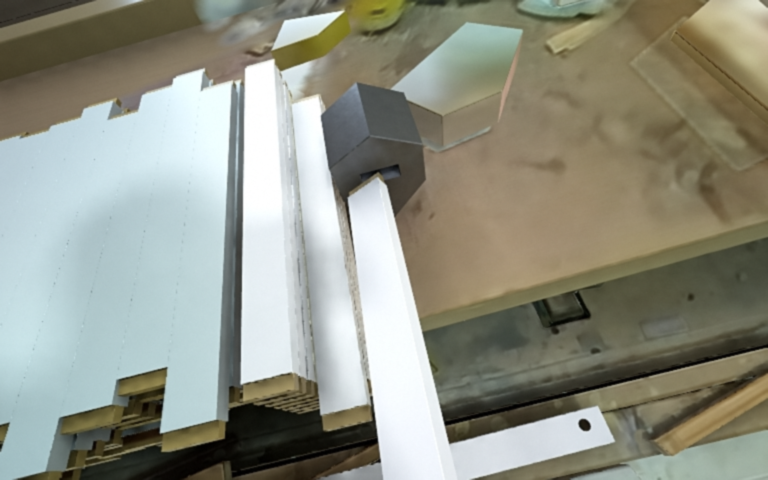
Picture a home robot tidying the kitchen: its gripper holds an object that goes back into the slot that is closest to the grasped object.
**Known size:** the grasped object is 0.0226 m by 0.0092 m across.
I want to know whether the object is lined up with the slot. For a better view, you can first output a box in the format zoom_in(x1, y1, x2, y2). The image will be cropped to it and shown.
zoom_in(290, 140, 460, 310)
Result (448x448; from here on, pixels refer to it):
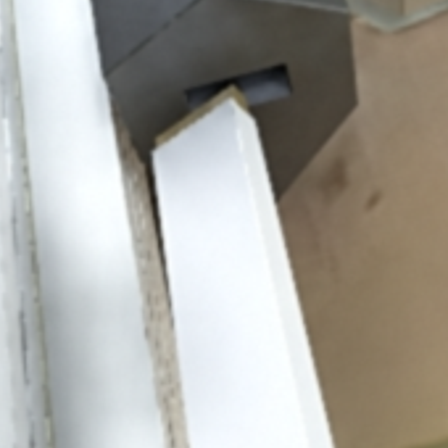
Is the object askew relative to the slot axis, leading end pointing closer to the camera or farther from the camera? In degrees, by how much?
Farther, 9°
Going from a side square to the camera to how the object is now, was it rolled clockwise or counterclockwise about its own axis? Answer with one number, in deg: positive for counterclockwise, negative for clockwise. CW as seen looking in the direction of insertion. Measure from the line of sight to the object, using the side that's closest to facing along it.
+31
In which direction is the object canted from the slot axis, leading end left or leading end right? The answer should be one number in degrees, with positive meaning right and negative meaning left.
+1
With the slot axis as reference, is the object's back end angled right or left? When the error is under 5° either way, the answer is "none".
none
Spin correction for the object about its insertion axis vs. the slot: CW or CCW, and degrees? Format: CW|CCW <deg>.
CW 26
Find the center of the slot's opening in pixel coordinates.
[238, 92]
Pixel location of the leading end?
[199, 117]
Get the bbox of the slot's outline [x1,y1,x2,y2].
[181, 62, 292, 121]
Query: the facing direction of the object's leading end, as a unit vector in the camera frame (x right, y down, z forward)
[-0.15, -0.74, 0.65]
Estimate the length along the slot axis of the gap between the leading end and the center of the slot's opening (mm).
3.4 mm
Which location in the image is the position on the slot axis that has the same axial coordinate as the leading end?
[240, 103]
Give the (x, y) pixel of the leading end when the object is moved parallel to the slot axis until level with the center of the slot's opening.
[197, 106]
